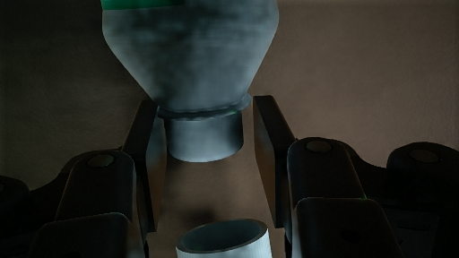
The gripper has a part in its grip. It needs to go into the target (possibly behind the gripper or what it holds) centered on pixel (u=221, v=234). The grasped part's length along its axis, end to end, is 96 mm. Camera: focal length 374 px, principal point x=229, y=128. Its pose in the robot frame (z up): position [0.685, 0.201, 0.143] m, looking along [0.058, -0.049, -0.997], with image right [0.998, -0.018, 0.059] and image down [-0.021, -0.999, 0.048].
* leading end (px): x=206, y=146
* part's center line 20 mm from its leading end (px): x=199, y=85
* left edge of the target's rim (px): x=181, y=242
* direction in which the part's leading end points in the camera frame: [0.09, 0.93, 0.36]
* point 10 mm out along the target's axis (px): x=216, y=203
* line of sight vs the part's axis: 67°
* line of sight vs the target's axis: 71°
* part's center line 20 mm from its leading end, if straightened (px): x=195, y=83
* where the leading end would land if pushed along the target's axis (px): x=221, y=234

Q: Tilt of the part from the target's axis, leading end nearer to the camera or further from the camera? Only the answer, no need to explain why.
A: further

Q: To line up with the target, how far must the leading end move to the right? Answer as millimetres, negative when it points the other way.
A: -0.1

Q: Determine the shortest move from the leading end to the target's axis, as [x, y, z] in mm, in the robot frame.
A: [-0.1, 0.0, 0.1]

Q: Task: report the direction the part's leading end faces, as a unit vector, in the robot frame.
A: [0.09, -0.95, -0.31]

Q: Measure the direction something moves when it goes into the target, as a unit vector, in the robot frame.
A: [0.15, -0.99, 0.00]

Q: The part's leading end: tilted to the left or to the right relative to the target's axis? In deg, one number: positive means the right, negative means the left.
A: -3

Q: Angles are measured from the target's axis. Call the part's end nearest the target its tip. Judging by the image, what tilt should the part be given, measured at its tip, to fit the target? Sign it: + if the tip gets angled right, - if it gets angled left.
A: 3°
